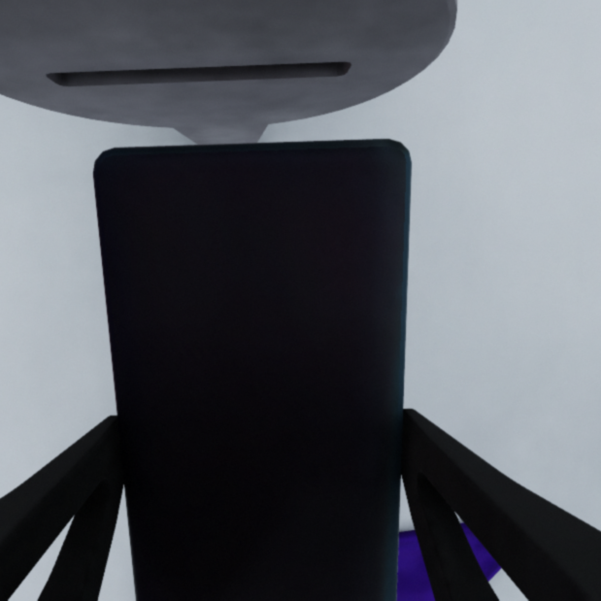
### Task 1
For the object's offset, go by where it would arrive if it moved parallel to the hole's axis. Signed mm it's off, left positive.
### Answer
-11.5 mm
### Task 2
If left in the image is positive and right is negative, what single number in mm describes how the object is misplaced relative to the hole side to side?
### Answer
-11.5 mm
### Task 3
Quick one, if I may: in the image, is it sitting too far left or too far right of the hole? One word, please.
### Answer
right
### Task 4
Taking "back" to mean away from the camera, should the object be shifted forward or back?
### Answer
back
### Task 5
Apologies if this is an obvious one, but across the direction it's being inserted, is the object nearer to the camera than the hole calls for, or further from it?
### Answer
nearer
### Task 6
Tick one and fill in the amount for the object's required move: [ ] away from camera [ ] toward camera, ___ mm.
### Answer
Away from camera, 10.3 mm
